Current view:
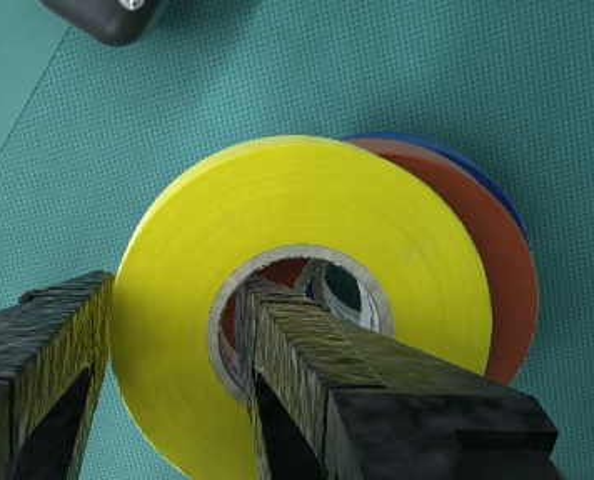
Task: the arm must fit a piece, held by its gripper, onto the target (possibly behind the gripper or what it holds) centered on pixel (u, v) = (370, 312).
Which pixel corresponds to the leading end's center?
(290, 308)
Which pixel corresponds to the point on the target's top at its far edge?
(387, 455)
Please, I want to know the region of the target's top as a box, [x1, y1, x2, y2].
[209, 151, 539, 455]
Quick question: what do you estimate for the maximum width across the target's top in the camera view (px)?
330 px
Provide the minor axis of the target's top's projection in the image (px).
301 px
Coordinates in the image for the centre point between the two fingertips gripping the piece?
(176, 290)
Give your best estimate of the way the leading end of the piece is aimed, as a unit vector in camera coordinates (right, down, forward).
[0.00, -0.21, 0.98]
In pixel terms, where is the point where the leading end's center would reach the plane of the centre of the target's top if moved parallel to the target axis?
(290, 294)
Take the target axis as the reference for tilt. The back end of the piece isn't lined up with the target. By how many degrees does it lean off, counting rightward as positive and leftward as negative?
+6°
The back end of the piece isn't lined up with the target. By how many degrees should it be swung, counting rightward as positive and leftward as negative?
-6°
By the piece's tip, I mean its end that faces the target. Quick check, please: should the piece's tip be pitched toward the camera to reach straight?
Yes
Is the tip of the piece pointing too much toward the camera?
No
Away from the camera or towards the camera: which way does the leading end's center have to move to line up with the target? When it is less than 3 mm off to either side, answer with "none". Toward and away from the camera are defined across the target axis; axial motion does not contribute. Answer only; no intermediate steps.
away
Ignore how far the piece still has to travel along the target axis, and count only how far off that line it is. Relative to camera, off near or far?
Near
